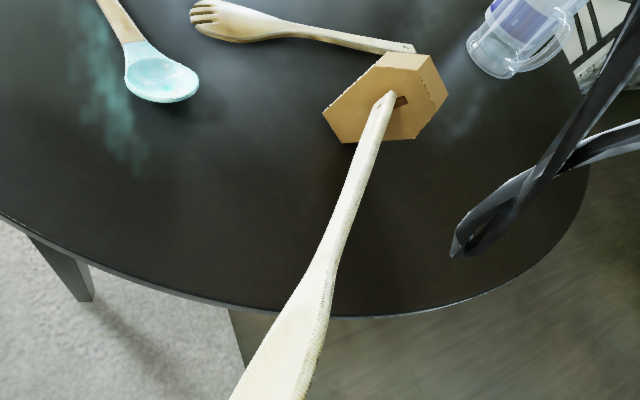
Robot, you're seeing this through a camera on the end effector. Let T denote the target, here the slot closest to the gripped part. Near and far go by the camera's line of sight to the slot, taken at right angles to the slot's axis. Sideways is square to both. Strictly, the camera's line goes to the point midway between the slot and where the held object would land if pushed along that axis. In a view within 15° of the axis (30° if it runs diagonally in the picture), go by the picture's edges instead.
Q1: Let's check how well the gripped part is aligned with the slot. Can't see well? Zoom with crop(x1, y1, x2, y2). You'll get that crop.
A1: crop(320, 50, 440, 170)
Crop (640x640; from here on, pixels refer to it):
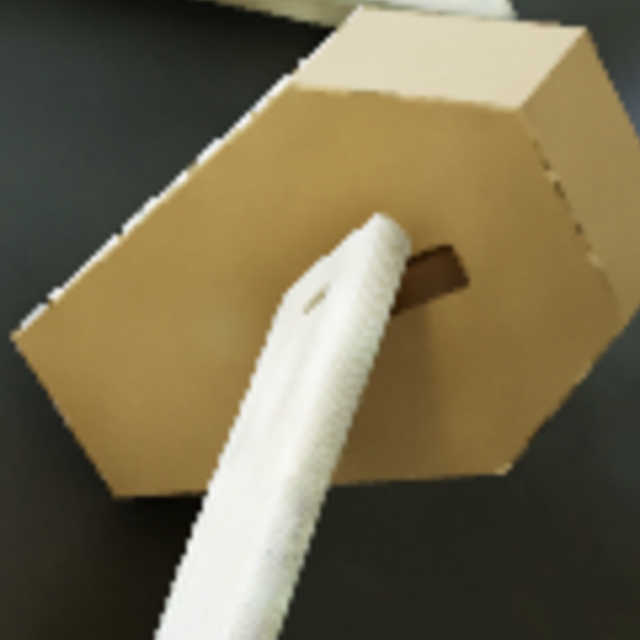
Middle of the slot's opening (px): (399, 287)
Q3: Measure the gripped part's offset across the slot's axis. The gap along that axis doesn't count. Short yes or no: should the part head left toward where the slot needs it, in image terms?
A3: No
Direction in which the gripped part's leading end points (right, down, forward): [0.32, -0.67, 0.67]
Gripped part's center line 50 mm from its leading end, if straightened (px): (216, 418)
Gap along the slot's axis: 3.7 mm
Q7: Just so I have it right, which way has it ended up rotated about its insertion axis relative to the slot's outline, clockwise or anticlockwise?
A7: Anticlockwise
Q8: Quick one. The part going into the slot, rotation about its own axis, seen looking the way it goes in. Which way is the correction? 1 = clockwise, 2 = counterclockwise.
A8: 1
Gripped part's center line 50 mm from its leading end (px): (284, 422)
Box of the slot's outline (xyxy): [328, 240, 474, 331]
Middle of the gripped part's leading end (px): (349, 262)
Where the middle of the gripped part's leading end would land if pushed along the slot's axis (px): (358, 252)
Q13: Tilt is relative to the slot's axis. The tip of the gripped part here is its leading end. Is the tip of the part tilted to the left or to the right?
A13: The tip is tilted to the left.
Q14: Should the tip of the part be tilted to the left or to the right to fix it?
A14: The tip should be tilted to the right.
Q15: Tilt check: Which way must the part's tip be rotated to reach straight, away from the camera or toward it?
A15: The tip must be rotated 8.2° toward the camera.
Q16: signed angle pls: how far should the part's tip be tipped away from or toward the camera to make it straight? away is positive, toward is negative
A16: -8.2°
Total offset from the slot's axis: 9.2 mm
